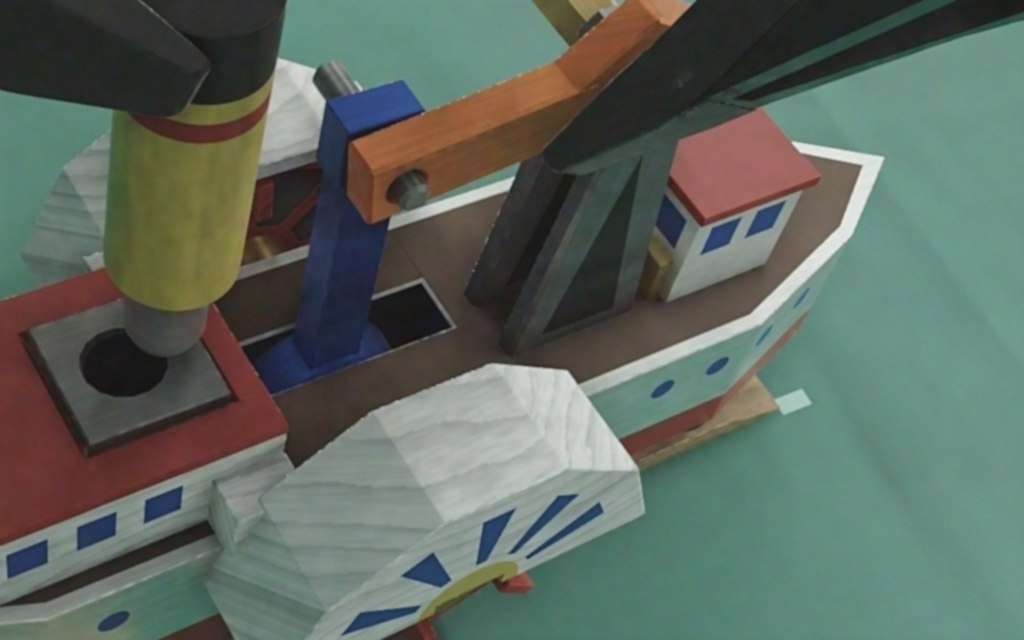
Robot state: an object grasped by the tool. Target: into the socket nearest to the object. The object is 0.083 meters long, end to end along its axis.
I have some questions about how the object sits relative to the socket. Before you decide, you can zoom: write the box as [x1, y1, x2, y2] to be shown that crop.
[0, 100, 400, 500]
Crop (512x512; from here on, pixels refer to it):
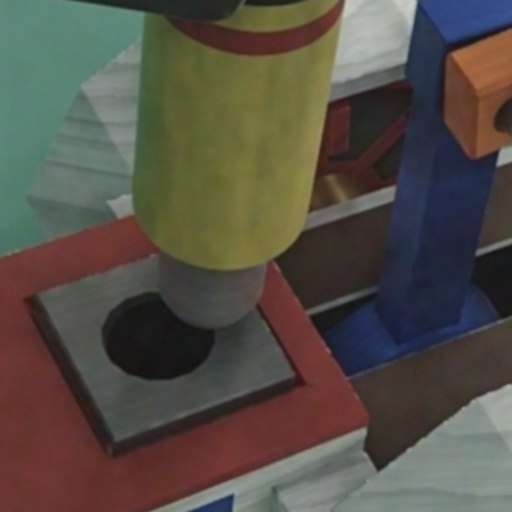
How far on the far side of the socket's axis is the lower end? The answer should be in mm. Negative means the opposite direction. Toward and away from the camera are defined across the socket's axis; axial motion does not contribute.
5.4
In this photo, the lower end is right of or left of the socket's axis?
right
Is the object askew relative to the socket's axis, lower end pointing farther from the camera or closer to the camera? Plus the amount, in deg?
2 deg farther
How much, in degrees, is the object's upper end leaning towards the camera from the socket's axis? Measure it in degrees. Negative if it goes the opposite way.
2
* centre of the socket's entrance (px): (158, 335)
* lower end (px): (208, 292)
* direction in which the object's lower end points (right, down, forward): [-0.24, 0.57, 0.79]
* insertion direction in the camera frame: [-0.21, 0.60, 0.77]
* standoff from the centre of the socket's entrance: 2.8 mm
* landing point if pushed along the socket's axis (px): (207, 305)
